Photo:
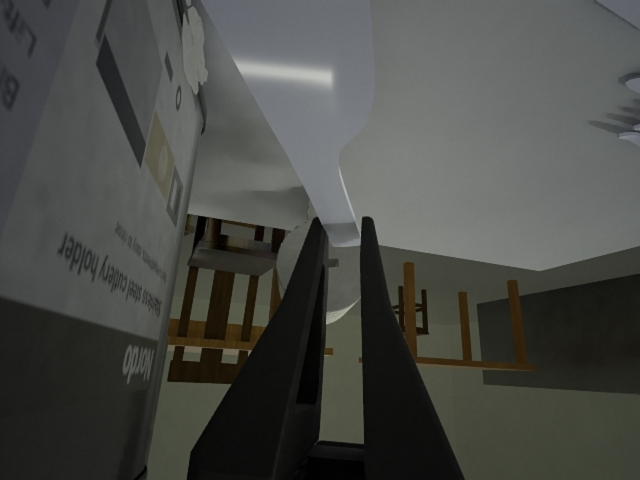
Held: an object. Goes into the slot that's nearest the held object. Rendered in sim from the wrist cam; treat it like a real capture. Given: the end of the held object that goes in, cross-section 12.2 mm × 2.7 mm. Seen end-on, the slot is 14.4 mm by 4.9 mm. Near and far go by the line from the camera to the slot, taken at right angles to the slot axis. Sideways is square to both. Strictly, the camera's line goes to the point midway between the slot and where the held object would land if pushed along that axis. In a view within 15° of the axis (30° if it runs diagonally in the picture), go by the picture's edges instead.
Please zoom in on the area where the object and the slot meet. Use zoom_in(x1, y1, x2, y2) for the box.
zoom_in(290, 200, 410, 320)
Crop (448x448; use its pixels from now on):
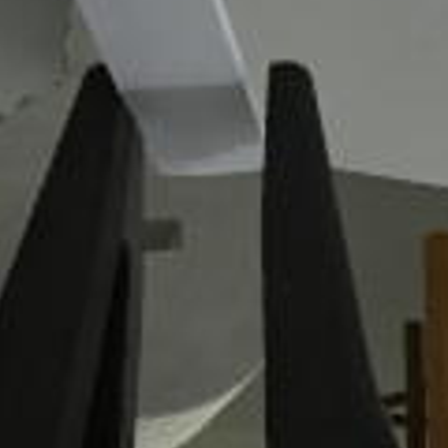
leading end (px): (215, 166)
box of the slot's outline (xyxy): [79, 217, 183, 254]
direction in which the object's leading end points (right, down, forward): [0.13, 0.23, 0.96]
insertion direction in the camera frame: [-0.08, 0.32, 0.94]
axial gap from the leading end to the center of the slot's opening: 41 mm
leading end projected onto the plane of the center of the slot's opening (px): (172, 259)
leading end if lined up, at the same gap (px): (164, 138)

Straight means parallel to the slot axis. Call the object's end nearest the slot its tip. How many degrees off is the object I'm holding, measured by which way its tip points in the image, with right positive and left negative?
9°

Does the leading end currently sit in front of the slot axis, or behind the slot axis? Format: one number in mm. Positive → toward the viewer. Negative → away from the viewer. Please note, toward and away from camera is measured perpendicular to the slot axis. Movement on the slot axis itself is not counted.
1

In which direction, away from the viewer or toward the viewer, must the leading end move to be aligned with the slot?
away

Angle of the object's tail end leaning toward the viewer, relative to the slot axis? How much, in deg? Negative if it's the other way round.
9

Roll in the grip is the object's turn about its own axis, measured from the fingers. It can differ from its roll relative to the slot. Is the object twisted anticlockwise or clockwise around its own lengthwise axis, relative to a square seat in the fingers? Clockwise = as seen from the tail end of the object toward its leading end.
anticlockwise
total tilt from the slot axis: 13 degrees
